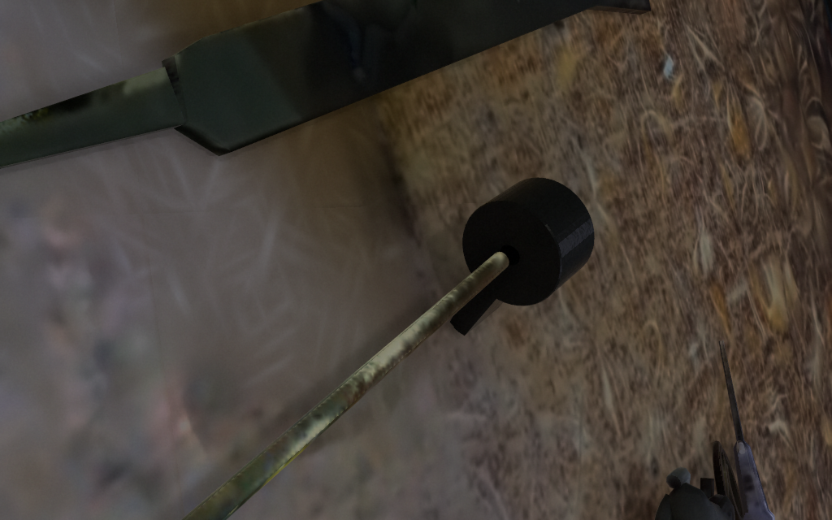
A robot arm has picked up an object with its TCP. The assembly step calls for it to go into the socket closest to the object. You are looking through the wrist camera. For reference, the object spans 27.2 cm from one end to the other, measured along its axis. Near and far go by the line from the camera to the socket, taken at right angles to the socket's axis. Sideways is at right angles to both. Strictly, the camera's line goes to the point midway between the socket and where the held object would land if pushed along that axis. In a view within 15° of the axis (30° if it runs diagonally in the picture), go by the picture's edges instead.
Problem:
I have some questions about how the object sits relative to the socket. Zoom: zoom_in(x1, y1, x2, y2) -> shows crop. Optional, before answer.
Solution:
zoom_in(430, 210, 540, 320)
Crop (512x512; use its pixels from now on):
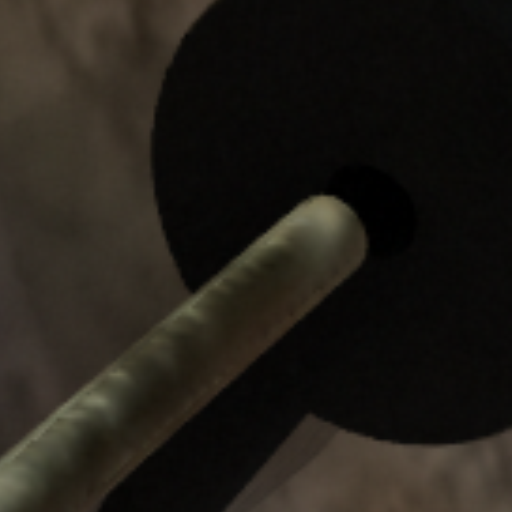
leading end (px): (331, 234)
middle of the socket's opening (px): (370, 210)
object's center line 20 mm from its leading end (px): (122, 393)
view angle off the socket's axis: 38°
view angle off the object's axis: 42°
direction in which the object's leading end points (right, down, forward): [0.60, -0.40, 0.69]
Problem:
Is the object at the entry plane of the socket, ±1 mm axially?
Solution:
no
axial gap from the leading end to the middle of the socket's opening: 6 mm
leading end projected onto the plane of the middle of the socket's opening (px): (386, 193)
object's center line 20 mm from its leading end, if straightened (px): (135, 381)
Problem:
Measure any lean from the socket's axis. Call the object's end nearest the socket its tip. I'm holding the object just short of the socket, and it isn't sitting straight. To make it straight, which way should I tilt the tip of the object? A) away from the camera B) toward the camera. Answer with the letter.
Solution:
A
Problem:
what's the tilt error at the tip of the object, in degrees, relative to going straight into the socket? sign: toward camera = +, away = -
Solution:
+4°
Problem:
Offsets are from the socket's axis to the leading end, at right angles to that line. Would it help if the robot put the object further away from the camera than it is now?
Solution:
Yes
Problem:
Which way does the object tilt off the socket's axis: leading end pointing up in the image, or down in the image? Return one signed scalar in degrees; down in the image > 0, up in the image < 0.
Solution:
0
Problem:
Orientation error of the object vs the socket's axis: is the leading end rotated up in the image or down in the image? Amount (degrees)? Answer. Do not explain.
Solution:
0°
